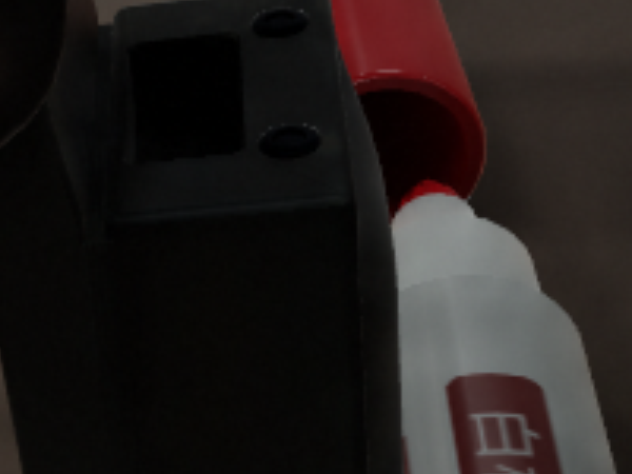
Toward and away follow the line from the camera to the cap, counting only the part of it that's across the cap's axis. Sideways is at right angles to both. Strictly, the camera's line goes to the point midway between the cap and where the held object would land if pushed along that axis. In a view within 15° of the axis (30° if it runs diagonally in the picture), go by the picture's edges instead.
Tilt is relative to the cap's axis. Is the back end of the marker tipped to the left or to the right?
left

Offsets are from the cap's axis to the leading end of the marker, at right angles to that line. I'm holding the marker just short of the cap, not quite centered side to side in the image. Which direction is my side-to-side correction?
Leftward.

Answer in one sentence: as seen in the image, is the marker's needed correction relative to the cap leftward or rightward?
Its needed correction is leftward.

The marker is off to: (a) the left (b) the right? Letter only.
b

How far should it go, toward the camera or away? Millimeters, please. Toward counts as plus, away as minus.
+2.4 mm

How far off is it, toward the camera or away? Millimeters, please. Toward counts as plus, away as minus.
-2.4 mm
